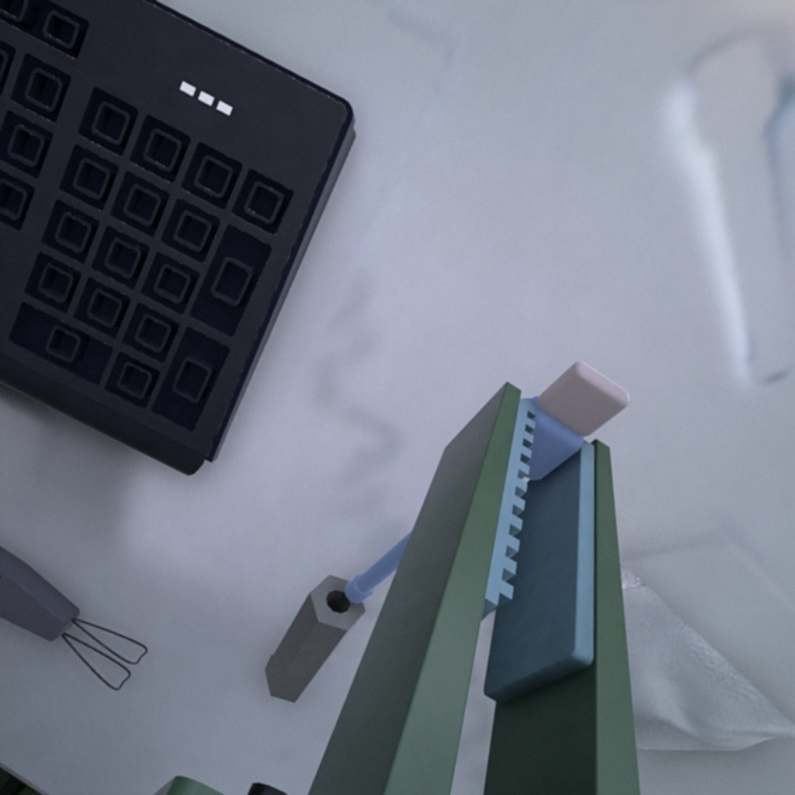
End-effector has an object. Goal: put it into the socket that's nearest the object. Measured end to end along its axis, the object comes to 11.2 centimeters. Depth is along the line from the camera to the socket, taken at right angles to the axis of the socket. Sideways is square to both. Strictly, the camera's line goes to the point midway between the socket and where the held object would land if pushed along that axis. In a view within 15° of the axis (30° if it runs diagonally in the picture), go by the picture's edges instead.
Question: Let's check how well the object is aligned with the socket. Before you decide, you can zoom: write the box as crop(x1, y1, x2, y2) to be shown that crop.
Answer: crop(290, 520, 410, 640)
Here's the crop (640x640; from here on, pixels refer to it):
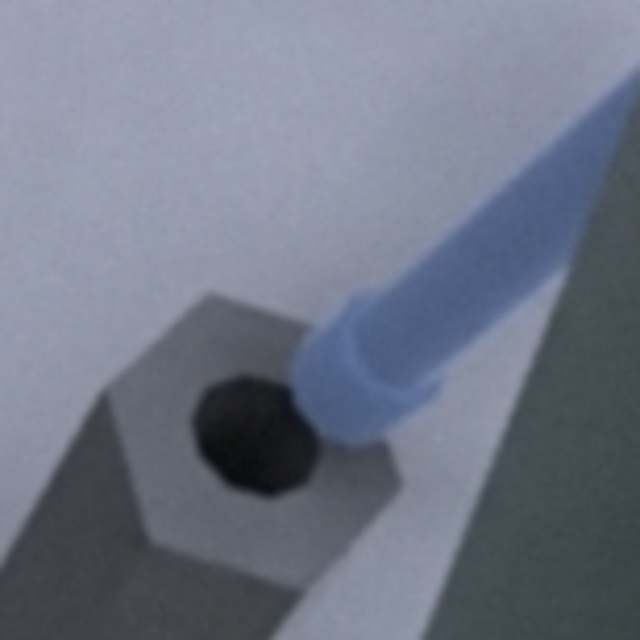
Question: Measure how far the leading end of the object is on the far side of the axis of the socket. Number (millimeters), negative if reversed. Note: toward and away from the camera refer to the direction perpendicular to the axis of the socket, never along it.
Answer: 3.3
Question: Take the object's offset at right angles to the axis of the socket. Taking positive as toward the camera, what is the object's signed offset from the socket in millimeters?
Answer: -3.3 mm
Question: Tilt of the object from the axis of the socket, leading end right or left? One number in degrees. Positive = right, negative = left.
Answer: -7
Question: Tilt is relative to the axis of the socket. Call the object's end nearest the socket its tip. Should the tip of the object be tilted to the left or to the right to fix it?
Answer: The tip should be tilted to the right.
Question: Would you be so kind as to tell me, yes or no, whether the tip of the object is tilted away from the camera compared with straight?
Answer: Yes
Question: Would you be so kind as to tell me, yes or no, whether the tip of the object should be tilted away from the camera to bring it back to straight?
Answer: No
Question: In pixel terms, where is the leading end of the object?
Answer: (342, 390)
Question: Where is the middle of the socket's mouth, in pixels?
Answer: (256, 436)
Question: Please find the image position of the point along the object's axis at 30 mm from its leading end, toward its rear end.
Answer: (562, 203)
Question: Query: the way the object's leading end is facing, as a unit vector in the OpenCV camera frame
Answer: [-0.44, 0.57, 0.69]
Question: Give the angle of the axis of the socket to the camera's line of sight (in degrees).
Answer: 32 degrees
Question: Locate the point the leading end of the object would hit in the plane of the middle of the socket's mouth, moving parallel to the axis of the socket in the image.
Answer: (321, 422)
